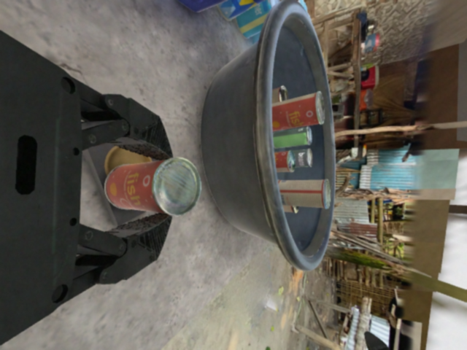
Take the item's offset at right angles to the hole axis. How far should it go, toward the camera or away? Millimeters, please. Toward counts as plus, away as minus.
-7.8 mm
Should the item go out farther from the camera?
Yes
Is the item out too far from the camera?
No
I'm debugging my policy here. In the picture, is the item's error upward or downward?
Downward
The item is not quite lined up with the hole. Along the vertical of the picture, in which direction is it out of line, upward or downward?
Downward
